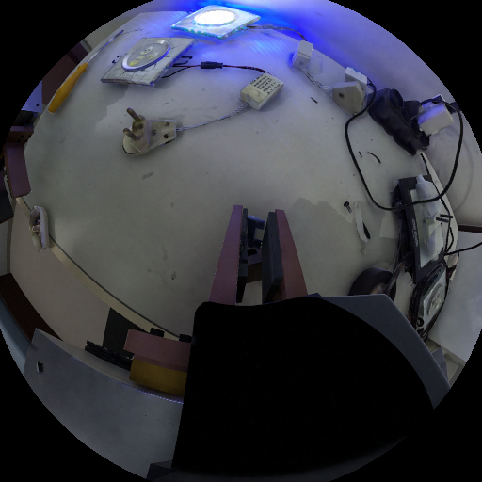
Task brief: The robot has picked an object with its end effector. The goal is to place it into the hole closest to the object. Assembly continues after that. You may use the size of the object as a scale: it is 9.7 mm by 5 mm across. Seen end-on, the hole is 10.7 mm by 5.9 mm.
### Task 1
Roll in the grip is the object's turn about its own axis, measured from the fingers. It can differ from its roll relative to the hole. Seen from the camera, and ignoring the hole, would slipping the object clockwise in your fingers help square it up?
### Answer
No
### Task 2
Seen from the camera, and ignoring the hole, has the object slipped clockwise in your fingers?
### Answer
Yes
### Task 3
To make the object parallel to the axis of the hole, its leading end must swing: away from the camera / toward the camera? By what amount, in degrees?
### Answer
toward, 4°
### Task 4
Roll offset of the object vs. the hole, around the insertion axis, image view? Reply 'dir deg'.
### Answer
cw 33
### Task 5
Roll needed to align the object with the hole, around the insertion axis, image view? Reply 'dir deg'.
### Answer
ccw 33
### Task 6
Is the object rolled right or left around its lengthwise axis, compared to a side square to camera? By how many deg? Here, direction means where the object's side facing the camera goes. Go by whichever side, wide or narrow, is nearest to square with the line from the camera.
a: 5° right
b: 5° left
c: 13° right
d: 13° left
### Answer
d
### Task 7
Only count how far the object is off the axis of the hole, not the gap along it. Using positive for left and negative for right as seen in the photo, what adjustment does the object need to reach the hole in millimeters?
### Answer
+2.7 mm
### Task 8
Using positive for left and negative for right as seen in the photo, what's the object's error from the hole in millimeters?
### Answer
-2.7 mm
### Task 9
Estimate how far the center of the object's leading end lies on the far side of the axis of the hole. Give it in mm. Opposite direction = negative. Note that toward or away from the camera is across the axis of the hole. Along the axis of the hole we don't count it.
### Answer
-6.4
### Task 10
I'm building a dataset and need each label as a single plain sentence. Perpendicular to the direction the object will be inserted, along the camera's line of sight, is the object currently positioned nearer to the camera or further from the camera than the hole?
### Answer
It is positioned nearer to the camera.
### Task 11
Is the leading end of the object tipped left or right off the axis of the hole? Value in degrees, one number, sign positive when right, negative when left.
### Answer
-12
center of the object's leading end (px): (252,246)
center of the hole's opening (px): (248,253)
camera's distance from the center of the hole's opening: 10.9 cm
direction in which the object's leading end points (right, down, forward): [-0.07, 0.78, 0.62]
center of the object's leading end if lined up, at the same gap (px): (246,240)
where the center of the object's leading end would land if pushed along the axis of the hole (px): (253,259)
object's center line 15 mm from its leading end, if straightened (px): (249,222)
